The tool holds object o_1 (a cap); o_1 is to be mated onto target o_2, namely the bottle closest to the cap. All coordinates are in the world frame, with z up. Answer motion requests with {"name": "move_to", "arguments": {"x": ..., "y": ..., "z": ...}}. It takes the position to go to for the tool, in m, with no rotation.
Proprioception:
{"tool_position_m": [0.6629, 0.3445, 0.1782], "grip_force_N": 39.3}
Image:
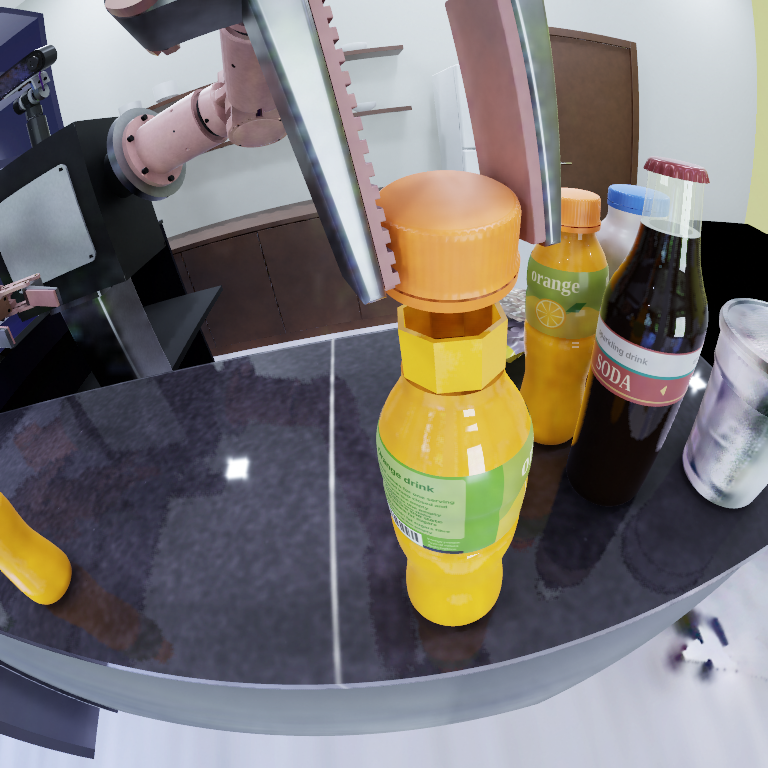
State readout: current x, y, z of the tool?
[0.6629, 0.3445, 0.1782]
